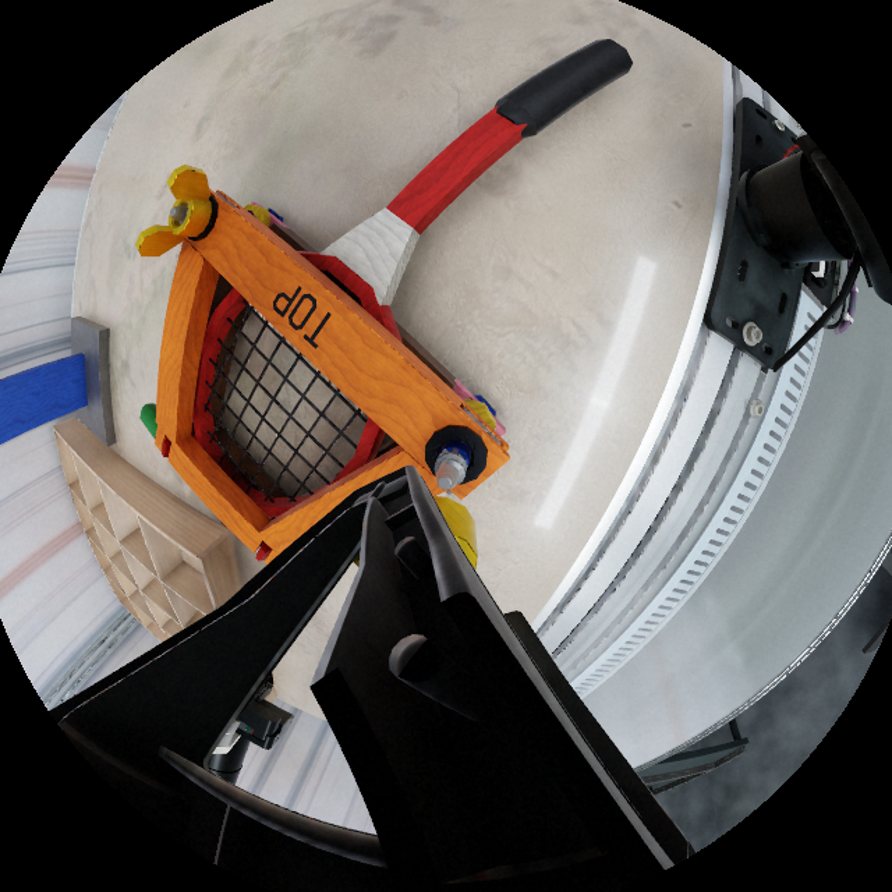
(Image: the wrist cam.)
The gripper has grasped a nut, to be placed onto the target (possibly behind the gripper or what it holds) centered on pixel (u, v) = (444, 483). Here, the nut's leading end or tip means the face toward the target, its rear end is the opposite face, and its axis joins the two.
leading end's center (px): [434, 527]
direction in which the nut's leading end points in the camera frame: [0.02, -0.43, 0.90]
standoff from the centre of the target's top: 26 mm
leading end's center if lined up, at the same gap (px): [428, 526]
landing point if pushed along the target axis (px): [450, 484]
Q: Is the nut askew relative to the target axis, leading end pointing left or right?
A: left
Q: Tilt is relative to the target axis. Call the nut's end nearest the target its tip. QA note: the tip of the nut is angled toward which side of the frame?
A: Left
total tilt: 10°
